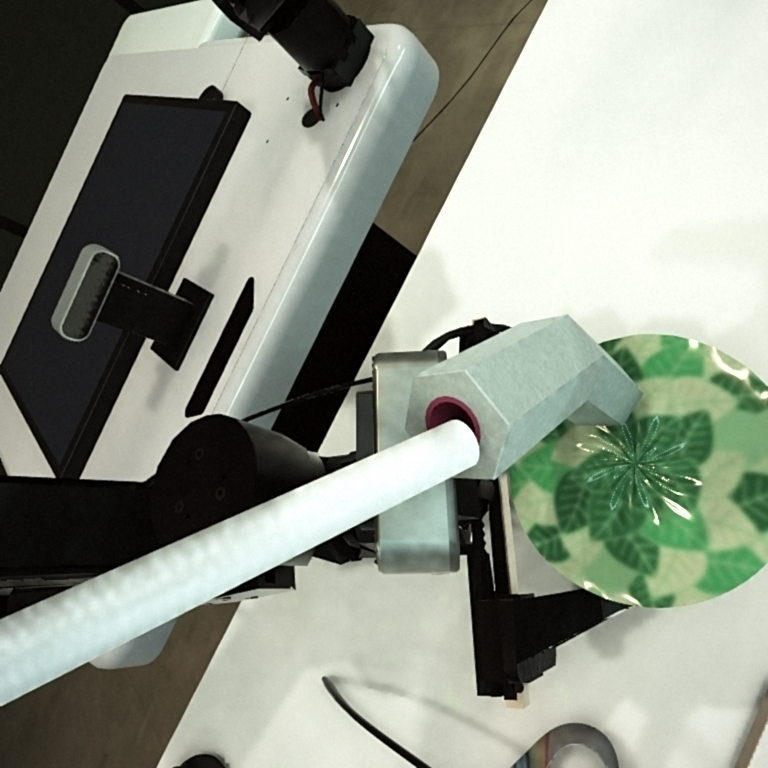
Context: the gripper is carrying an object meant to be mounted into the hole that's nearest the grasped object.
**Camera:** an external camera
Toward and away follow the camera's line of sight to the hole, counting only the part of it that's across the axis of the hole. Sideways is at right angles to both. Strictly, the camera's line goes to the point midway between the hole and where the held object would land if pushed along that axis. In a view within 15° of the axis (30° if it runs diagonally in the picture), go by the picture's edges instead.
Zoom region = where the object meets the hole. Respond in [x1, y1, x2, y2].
[250, 280, 570, 600]
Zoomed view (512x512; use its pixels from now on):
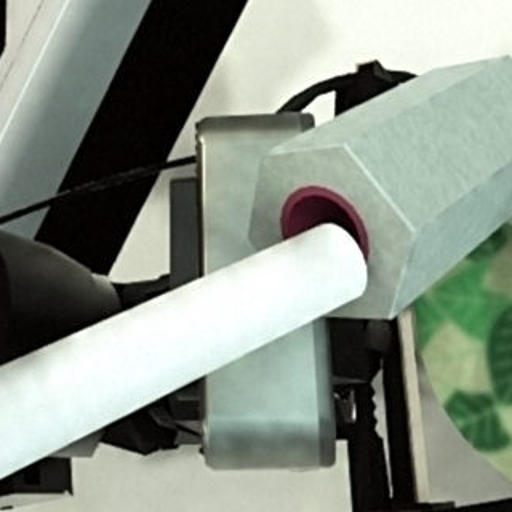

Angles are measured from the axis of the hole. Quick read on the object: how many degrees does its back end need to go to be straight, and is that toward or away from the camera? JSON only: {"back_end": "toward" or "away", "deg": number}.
{"back_end": "toward", "deg": 13}

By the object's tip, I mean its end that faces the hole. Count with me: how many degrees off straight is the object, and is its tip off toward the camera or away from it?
13 degrees, toward the camera.

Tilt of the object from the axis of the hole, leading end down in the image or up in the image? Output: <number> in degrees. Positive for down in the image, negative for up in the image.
8

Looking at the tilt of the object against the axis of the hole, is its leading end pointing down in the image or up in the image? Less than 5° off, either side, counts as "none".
Down

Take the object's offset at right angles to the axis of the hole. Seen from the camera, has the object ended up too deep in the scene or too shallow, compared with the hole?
Too shallow

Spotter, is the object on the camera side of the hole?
Yes

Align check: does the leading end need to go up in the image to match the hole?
Yes

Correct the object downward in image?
No

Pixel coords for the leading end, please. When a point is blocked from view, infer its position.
(338, 261)

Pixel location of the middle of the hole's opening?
(323, 235)

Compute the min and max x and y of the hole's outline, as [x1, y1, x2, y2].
[288, 195, 360, 275]

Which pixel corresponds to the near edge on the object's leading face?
(358, 247)

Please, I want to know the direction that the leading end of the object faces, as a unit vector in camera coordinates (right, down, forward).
[0.81, -0.30, 0.50]

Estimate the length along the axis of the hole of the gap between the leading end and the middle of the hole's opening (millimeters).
3.9 mm

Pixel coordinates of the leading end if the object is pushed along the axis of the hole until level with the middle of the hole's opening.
(353, 251)

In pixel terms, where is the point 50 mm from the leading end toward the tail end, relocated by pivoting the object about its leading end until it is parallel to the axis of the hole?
(74, 447)

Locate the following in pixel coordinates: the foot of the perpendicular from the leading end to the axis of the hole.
(308, 245)

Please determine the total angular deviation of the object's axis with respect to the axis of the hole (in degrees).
15°
